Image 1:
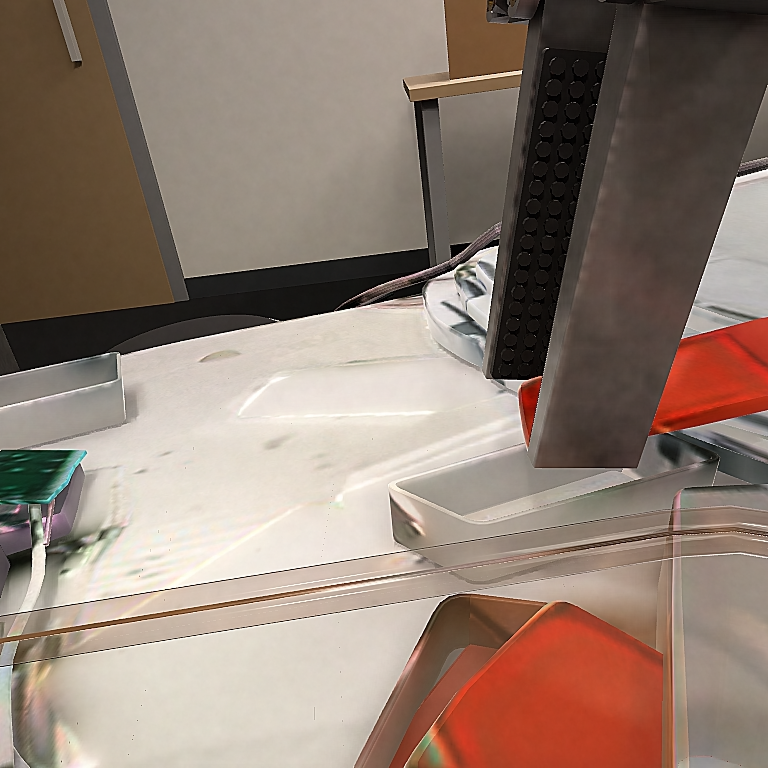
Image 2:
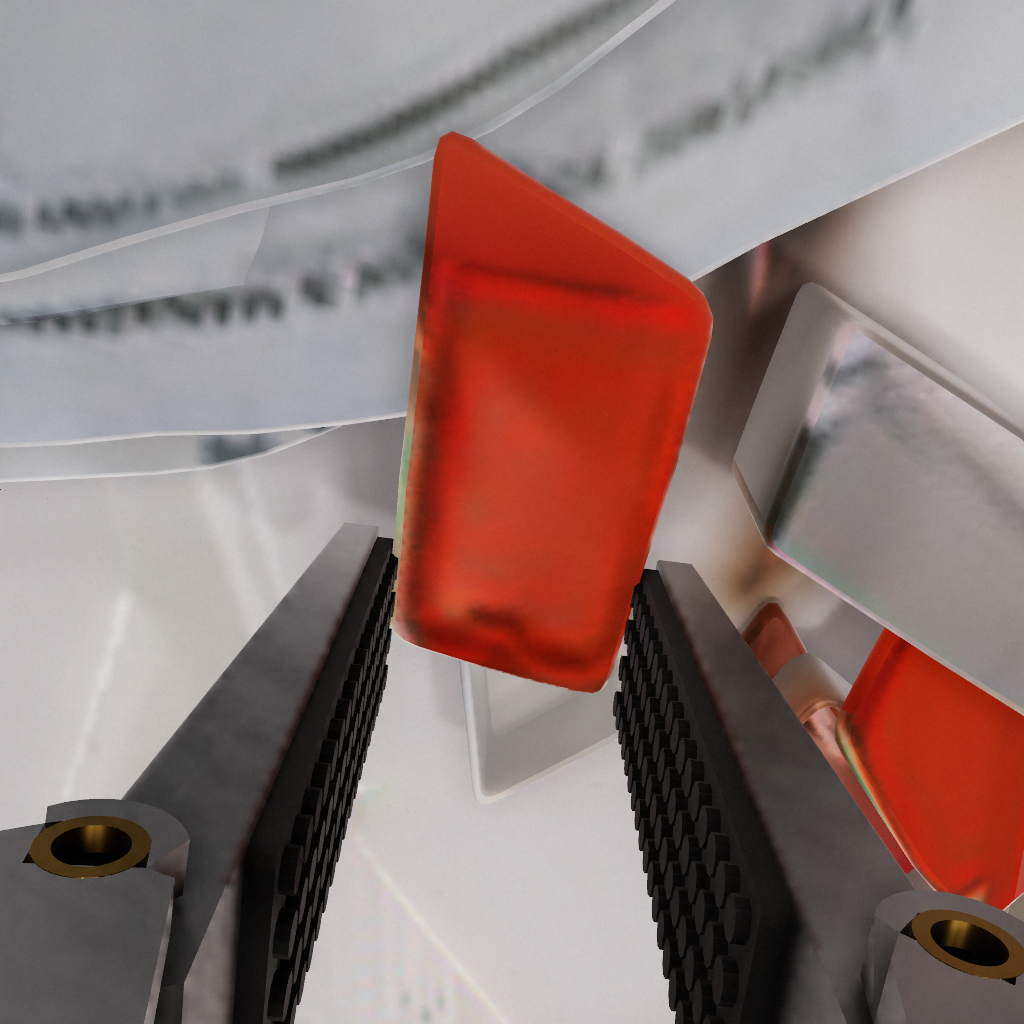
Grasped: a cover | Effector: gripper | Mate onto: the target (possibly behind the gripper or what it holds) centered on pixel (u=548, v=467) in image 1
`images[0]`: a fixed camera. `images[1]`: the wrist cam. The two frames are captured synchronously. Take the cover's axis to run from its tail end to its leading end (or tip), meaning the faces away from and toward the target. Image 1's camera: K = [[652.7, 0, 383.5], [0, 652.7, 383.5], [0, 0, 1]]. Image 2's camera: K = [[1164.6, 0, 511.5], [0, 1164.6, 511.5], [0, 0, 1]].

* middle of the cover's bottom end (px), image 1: x=661, y=394
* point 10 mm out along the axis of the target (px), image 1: x=547, y=430
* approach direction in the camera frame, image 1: [0.13, 0.88, 0.46]
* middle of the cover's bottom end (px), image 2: x=540, y=441
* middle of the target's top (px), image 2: x=541, y=597
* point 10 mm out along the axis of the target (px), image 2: x=540, y=636
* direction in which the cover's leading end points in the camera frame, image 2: [0.03, -0.54, 0.84]
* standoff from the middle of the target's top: 12.1 mm
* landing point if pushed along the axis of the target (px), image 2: x=541, y=404
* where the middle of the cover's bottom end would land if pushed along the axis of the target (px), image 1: x=657, y=439
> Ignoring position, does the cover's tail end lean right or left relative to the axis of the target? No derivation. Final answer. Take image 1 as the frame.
left
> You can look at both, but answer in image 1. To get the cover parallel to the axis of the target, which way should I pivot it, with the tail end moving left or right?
right
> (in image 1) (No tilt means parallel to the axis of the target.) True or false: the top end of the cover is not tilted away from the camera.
True
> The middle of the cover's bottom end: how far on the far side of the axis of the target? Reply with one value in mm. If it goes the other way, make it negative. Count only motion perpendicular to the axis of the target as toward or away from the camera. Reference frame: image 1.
14.3
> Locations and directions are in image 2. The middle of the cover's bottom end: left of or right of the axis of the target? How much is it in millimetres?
left, 0.6 mm
